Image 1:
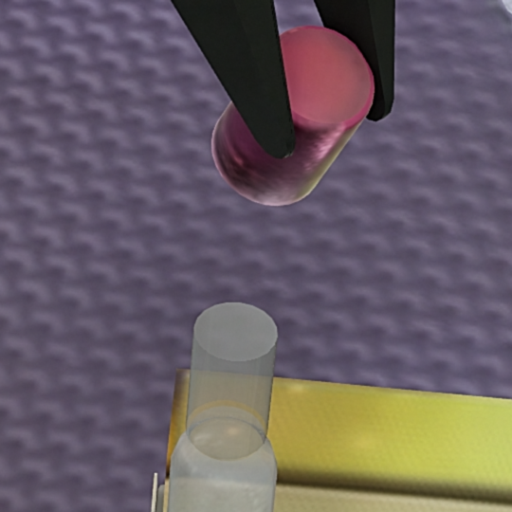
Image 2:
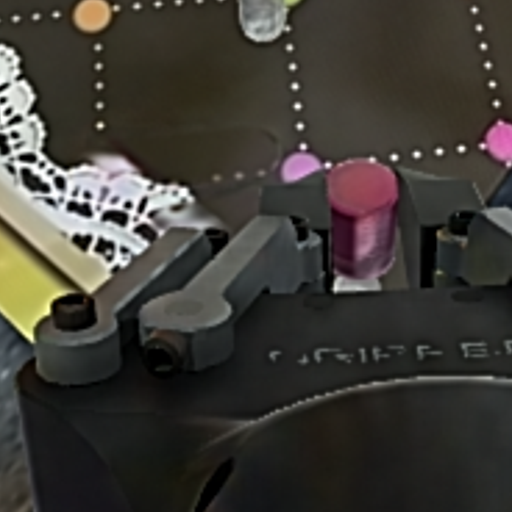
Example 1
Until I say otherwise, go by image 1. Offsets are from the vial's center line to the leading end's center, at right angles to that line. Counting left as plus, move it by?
2 mm
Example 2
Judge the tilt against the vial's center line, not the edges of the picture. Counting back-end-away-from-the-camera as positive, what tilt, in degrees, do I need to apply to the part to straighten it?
17.8 degrees
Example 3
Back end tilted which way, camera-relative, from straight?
Toward the camera.
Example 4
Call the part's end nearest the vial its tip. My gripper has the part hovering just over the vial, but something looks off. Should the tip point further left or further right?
Further right.
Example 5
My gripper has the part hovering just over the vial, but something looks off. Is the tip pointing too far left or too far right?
Too far left.
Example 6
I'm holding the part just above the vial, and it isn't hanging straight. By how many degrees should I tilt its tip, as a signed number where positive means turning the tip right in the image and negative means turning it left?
15.8°
